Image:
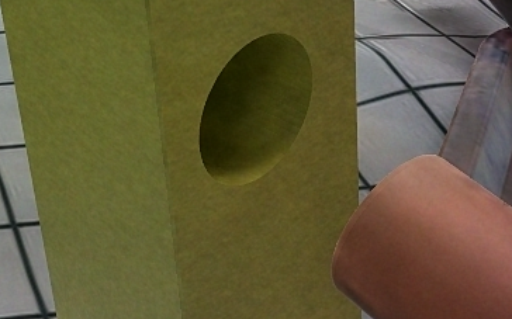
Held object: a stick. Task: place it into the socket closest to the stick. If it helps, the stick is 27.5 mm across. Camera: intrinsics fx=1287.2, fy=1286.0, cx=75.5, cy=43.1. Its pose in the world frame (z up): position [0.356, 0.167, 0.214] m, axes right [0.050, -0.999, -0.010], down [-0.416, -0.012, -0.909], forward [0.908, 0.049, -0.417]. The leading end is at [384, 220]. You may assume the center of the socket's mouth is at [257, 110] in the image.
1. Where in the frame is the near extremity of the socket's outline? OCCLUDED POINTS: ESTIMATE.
[212, 86]
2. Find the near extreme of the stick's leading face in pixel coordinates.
[353, 208]
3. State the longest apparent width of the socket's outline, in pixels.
163 px
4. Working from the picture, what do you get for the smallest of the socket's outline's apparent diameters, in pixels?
97 px
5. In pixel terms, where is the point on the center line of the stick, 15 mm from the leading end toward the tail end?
[457, 276]
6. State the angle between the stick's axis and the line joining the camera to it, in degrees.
69 deg
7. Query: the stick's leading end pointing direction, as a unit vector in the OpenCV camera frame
[-0.62, -0.51, 0.59]
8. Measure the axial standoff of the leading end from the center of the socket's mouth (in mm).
29 mm
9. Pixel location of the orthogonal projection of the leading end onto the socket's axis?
[389, 173]
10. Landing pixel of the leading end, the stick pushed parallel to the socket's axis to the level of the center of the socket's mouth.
[256, 154]
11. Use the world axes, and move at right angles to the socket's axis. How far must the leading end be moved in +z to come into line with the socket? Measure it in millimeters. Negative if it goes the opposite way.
+9
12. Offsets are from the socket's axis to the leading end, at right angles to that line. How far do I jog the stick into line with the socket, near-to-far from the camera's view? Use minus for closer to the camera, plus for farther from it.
-5 mm
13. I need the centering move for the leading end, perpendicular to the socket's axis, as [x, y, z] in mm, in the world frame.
[-0.2, 0.2, 9.0]
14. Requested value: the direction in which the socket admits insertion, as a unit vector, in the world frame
[0.74, 0.67, 0.00]
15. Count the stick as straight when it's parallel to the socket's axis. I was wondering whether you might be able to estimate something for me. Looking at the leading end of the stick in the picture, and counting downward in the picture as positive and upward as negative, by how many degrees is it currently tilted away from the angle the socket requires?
-10°
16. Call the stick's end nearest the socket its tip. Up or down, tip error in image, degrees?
Up 10°
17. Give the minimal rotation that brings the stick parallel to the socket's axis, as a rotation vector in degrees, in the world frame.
[-9, 10, 0]
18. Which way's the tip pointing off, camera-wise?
Toward the camera.
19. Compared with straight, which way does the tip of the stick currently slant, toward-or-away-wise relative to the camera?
Toward the camera
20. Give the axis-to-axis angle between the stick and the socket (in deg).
13 deg
